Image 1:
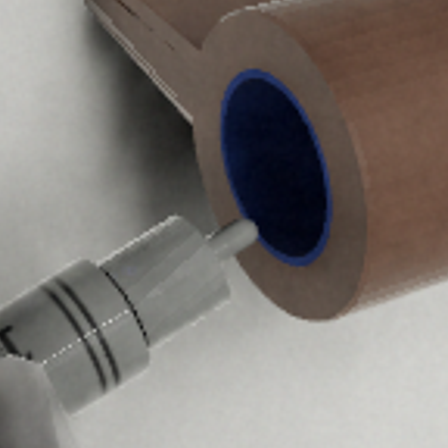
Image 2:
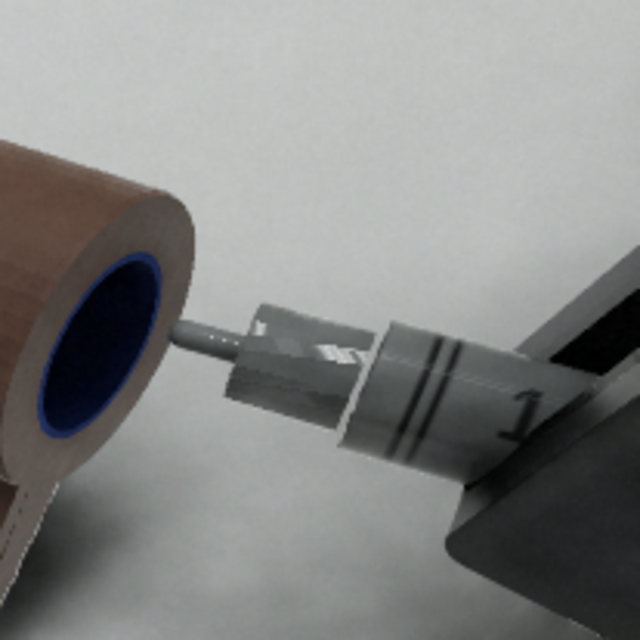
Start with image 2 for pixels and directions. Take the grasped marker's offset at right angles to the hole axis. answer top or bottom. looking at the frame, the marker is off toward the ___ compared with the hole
top

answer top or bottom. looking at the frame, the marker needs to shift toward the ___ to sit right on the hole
bottom

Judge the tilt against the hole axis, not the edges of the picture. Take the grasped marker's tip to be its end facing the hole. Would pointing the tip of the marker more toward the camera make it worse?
Yes

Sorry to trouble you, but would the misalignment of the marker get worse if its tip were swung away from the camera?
No

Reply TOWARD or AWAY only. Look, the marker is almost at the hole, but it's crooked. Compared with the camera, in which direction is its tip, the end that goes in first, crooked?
TOWARD

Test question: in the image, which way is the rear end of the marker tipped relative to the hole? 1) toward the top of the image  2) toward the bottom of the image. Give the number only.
1

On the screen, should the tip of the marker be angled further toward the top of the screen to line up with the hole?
Yes

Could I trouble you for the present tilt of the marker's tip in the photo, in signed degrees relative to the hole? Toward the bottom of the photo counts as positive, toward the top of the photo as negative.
+6.3°

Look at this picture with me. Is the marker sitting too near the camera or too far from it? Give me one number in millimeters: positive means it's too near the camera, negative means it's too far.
-3 mm
